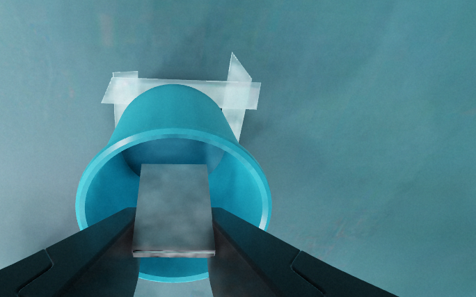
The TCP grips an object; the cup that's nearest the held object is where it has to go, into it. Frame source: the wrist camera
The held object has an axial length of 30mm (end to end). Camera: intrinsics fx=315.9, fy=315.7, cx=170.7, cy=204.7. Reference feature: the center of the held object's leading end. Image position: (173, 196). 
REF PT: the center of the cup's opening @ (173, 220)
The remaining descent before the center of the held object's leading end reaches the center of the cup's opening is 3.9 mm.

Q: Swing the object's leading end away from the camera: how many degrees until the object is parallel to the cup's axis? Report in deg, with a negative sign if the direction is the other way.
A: 10
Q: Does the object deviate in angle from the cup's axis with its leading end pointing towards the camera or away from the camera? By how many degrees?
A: towards, 10°
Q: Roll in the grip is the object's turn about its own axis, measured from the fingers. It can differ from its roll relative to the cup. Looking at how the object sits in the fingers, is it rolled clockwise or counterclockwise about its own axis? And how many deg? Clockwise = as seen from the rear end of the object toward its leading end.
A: clockwise, 1°
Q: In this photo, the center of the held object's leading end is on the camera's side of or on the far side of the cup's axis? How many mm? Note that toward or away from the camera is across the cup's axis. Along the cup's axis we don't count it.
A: camera's side, 13.1 mm
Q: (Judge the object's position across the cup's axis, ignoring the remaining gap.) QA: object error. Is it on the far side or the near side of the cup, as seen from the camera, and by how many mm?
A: Near side, 13.1 mm
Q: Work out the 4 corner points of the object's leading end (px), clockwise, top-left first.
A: (141, 163), (206, 163), (200, 224), (146, 223)
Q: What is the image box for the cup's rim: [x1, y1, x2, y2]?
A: [83, 138, 264, 279]
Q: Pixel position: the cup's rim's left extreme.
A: (83, 221)
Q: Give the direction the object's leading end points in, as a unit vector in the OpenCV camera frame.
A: [0.01, -0.73, 0.68]
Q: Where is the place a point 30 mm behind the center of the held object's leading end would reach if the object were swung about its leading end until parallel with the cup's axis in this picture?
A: (174, 268)
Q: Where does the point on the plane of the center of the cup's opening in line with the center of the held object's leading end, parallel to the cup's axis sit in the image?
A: (173, 189)
